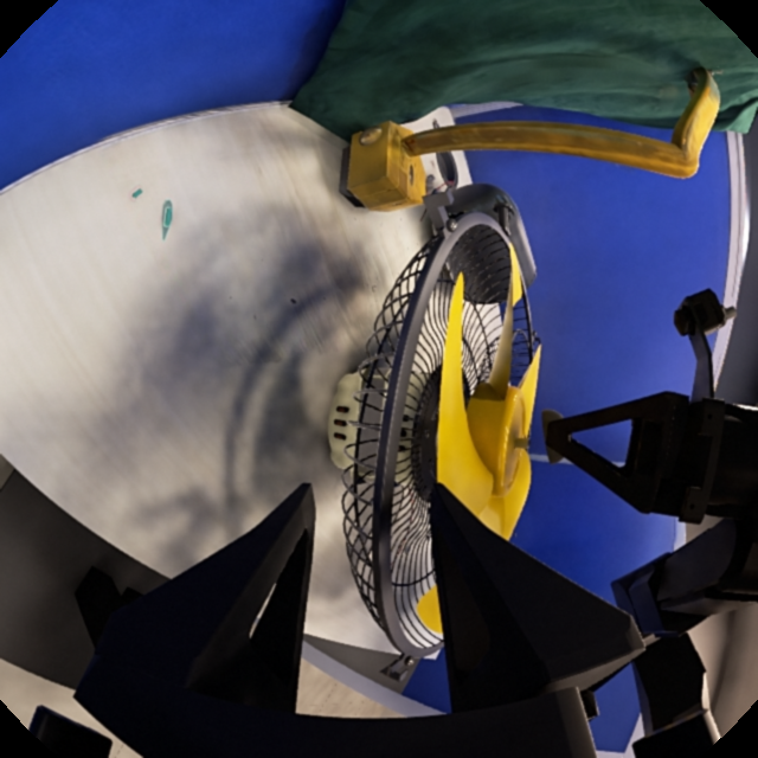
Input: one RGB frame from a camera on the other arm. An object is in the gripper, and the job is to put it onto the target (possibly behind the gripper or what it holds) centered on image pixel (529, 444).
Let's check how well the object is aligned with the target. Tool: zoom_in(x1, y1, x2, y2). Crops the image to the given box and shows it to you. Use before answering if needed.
zoom_in(470, 370, 590, 490)
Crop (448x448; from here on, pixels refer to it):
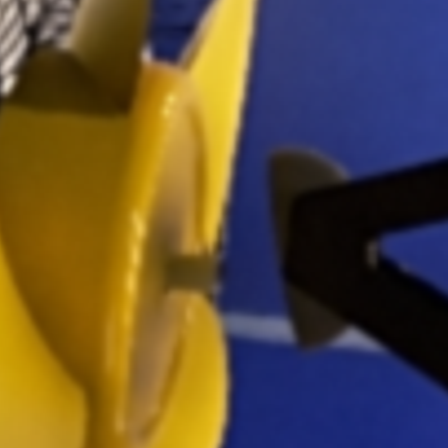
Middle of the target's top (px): x=222, y=277
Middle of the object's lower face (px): x=289, y=250
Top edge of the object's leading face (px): x=273, y=150
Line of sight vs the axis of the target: 81.9 degrees
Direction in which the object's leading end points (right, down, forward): [-0.81, 0.23, 0.54]
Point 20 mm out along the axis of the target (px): x=329, y=289
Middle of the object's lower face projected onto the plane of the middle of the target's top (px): x=226, y=244
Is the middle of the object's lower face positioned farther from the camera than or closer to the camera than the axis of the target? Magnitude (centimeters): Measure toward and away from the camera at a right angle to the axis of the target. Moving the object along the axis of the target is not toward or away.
Unclear from this view: probably between 1.00 cm closer and 1.40 cm farther. A closer look or another angle would help.
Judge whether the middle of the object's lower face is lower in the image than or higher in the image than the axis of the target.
Higher
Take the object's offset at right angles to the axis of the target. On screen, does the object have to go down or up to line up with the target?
Down
